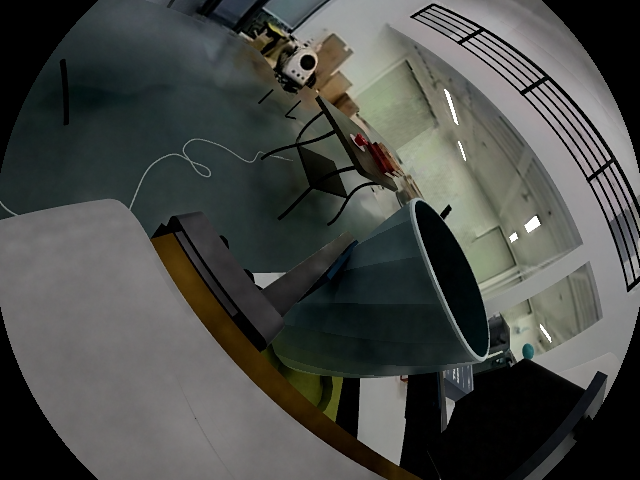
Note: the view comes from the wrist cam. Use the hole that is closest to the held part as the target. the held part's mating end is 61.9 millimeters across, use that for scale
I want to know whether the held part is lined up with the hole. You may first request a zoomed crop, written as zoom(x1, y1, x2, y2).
zoom(200, 110, 570, 480)
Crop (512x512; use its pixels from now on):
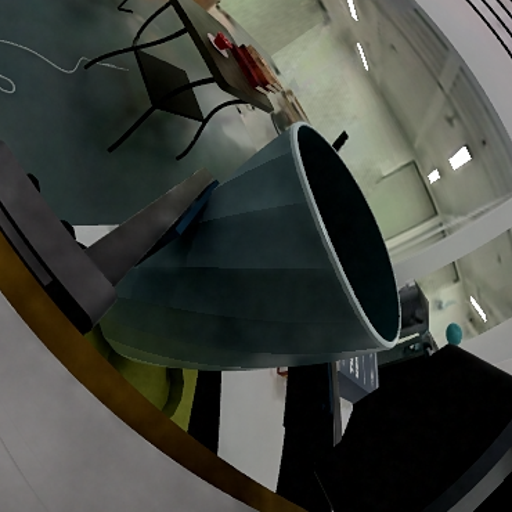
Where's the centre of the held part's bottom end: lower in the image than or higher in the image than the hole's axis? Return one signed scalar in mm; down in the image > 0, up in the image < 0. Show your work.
Leading end at [141, 313], hole at [148, 379]
Gap along the axis ≈ 13.9 mm
Pushed straight in, it lands at [126, 317]
Its miss has a component of 65.0 px up in the image
Scale that way ≈ 1.59 px/mm
Offset = 65.0 / 1.59 = 40.9 mm
Answer: -40.9
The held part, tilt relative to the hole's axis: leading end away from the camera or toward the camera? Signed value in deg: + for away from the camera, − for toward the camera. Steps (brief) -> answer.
Leading end at [141, 313]
50 mm back along its center line: [203, 293]
If it were straight, that would be at [210, 294]
The difference has a component of 6.6 px toward the camera
At about 1.27 px/mm, that's 6.6 / 1.27 = 5.2 mm
Its tail end leans asin(5.2 / 50) = 6° that way, so its leading end points away from the camera
Answer: 6
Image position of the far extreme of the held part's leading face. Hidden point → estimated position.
[179, 311]
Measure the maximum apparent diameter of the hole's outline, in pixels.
99 px
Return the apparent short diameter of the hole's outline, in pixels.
79 px
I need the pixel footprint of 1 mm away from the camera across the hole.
1.2
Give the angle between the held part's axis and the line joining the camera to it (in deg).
37 deg
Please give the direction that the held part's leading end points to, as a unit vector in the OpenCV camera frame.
[-0.63, 0.48, 0.61]
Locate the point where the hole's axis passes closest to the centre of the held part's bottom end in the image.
[164, 379]
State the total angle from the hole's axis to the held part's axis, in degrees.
6 deg
